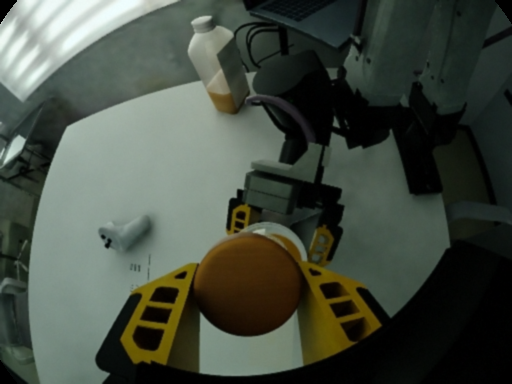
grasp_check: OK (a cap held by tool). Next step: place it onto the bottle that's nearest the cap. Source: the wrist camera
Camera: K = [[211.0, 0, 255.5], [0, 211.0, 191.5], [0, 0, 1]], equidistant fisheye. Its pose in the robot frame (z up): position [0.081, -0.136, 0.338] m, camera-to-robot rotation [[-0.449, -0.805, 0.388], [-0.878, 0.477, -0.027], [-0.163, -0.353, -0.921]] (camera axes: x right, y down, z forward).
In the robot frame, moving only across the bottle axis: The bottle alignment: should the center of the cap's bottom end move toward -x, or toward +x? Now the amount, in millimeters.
+x, 5.4 mm
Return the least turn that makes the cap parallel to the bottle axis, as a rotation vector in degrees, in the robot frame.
[-6, 20, 0]
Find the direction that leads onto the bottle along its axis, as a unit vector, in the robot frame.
[0.00, 0.00, -1.00]
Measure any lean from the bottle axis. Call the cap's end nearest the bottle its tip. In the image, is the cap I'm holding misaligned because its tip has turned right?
No
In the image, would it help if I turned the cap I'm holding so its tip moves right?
Yes
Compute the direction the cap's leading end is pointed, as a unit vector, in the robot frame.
[0.35, 0.11, -0.93]
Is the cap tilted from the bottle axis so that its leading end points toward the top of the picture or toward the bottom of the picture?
up
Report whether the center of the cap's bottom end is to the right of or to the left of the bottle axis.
left
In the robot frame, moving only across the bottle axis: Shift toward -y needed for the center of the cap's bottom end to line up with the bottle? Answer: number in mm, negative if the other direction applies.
8.1
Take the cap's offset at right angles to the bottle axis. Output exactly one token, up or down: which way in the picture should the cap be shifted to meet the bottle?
up
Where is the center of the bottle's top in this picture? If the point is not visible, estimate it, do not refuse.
(257, 261)
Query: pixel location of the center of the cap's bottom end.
(246, 275)
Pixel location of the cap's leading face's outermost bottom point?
(245, 314)
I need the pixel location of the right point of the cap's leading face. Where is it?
(289, 271)
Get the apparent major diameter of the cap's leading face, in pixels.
88 px
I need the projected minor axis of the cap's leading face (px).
82 px
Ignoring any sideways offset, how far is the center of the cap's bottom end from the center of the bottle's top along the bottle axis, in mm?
Hard to tell from nearly end-on: roughly 0 to 13 mm. A side view would help.
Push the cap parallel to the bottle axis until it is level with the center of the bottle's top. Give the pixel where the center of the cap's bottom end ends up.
(249, 274)
